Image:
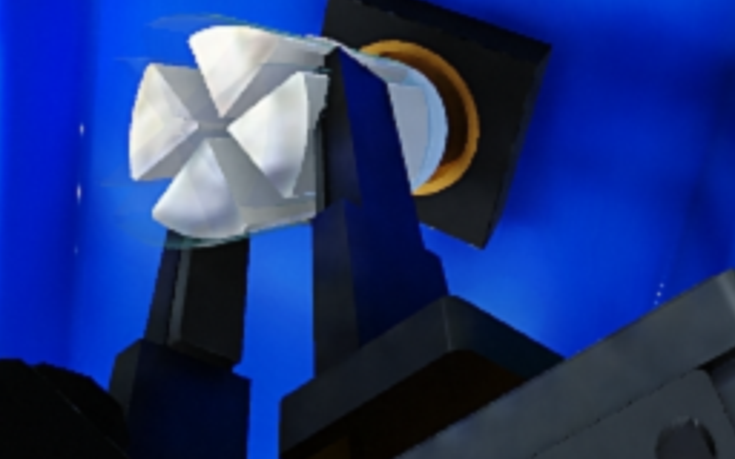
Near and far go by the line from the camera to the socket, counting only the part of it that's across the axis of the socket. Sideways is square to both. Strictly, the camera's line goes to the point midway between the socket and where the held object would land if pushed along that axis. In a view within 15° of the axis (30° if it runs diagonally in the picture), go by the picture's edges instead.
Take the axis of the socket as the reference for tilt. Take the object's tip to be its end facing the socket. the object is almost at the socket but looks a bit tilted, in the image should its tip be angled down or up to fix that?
its tip should be angled up.
